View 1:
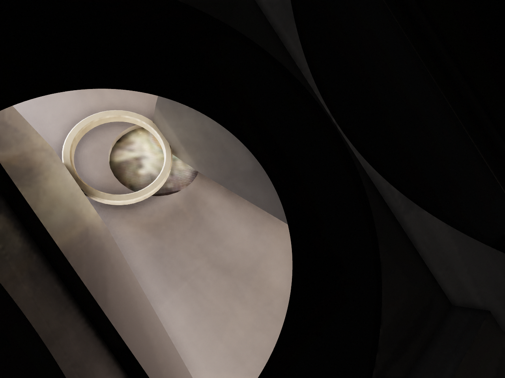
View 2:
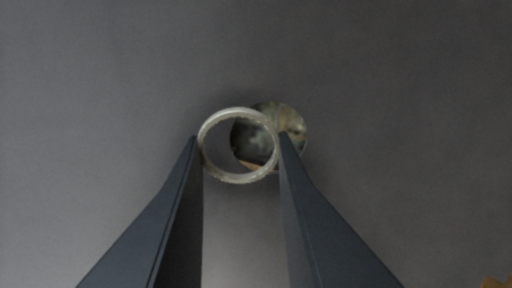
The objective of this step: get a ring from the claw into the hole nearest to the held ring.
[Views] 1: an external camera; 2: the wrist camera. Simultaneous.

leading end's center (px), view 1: (121, 158)
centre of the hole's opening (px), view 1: (156, 156)
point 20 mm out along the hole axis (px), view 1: (157, 119)
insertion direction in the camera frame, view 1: [-0.29, 0.45, 0.84]
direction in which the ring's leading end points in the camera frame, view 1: [-0.32, 0.31, 0.90]
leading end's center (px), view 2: (239, 145)
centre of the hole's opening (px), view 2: (268, 139)
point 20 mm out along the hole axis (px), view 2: (276, 161)
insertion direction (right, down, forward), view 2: [-0.09, -0.37, 0.92]
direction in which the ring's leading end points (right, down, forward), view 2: [-0.02, -0.50, 0.87]
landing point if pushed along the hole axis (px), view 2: (238, 138)
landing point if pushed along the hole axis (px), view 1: (123, 168)
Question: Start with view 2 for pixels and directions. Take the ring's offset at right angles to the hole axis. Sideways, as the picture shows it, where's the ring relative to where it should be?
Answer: Too far left
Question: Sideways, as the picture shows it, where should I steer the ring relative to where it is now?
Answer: Further right
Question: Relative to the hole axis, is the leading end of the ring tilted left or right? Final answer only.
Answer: right
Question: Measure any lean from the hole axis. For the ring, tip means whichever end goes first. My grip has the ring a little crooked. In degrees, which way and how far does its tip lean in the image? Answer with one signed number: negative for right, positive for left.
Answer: -6°
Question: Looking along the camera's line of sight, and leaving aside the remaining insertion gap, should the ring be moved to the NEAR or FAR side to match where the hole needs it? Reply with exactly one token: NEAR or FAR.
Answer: FAR
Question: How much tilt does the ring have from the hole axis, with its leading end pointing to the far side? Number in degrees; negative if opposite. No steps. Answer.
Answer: -7
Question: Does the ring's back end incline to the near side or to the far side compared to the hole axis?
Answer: far side
